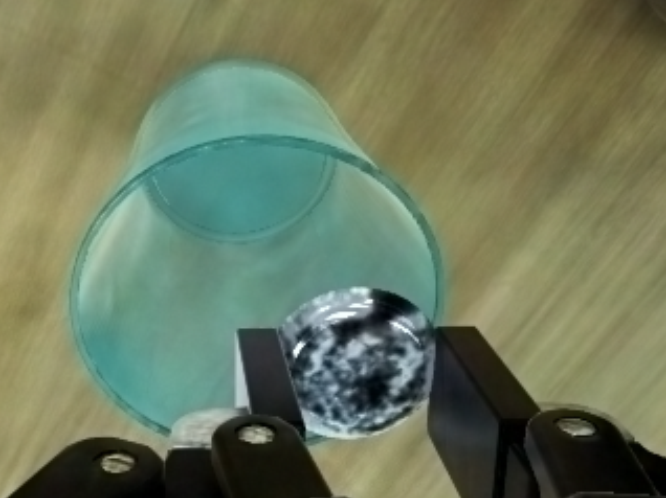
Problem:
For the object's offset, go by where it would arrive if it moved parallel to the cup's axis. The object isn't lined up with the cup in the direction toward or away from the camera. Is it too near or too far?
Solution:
Too near
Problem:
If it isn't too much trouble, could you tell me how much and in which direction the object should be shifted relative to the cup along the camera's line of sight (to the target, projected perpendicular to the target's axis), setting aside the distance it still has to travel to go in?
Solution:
4.6 mm away from the camera
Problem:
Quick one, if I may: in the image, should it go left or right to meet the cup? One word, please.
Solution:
left
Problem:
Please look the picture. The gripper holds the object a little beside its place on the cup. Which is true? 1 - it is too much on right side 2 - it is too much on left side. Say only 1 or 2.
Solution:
1
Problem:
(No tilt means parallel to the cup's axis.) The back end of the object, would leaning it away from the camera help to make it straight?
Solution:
Yes
